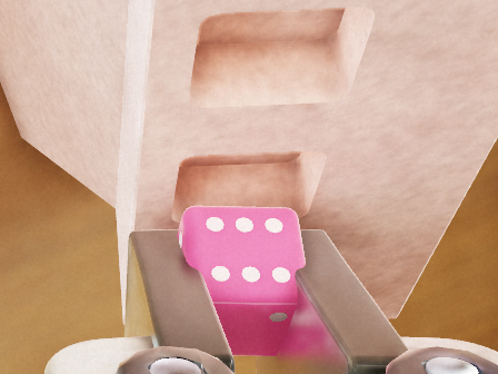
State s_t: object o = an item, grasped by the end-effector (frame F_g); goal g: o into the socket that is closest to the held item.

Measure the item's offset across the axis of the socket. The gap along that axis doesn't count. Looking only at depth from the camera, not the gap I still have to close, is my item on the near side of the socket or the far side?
It's on the far side.

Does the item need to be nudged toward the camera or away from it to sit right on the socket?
Toward it

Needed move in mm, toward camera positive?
3.6 mm

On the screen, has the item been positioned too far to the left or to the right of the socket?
It has been positioned too far to the left.

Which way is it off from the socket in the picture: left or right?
Left

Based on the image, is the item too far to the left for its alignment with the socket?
Yes

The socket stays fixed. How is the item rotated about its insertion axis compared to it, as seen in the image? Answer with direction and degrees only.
clockwise 5 degrees

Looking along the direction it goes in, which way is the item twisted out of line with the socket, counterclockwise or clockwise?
It's twisted 5° clockwise out of line.

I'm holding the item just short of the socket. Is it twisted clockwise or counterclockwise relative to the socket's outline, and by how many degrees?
Clockwise, 5 degrees.

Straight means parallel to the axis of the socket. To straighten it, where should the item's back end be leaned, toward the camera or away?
It should be leaned away from the camera.

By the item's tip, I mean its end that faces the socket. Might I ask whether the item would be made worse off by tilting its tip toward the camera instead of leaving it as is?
No

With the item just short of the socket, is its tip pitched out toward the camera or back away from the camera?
Back away from the camera
